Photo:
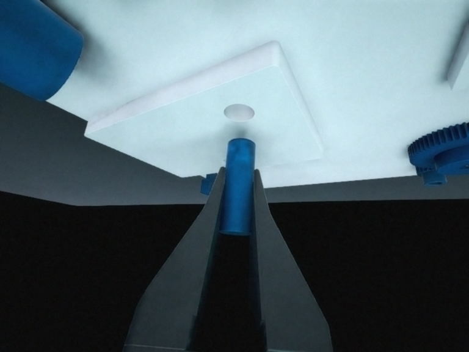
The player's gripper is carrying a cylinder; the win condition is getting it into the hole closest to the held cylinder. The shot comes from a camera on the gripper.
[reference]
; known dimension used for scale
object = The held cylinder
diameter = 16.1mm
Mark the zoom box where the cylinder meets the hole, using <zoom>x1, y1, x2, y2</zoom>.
<zoom>130, 60, 350, 280</zoom>
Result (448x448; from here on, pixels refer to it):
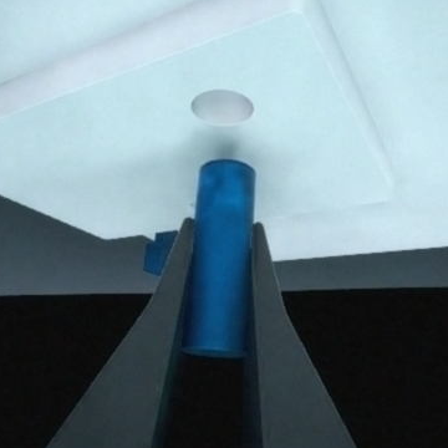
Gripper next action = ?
Tilt the cylinder's tail end 2.7° farther from the camera, pivoting on its leading end. Shift the cylinder 2.6 mm left and 7.2 mm closer to the camera. Then guide it straight in.
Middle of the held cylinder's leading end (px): [227, 172]
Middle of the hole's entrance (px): [222, 109]
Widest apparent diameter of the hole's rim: 62 px
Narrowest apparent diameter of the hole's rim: 35 px
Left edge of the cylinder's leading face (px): [199, 170]
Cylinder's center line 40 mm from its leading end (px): [217, 314]
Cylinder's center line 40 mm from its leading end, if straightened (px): [218, 315]
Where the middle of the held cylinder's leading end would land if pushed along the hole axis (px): [230, 123]
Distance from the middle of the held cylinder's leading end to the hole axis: 7.7 mm
